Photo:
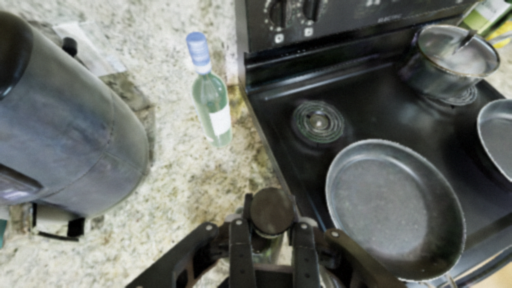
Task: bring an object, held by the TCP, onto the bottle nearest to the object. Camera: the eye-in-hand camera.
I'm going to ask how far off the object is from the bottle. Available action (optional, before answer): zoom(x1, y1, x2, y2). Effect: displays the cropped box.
zoom(210, 170, 310, 270)
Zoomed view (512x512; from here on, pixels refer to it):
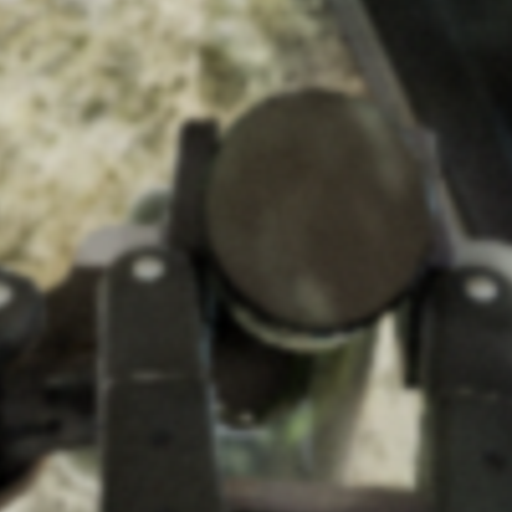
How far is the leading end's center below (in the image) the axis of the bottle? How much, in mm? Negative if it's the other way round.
-14.6
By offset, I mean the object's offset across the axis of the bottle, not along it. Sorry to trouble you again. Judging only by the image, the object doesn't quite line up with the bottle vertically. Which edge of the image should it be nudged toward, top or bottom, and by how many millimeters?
Bottom, 14.6 mm
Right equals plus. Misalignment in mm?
7.5 mm
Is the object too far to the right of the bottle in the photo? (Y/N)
Y
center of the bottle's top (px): (248, 348)
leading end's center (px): (304, 242)
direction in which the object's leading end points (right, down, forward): [0.01, 0.47, 0.88]
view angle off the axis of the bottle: 3°
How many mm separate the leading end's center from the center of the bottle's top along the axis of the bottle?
Unclear from nearly end-on: about 20 to 41 mm. A side view would settle it.
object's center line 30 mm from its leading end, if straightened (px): (328, 216)
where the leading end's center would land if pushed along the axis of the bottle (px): (288, 260)
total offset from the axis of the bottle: 16.4 mm
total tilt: 3°
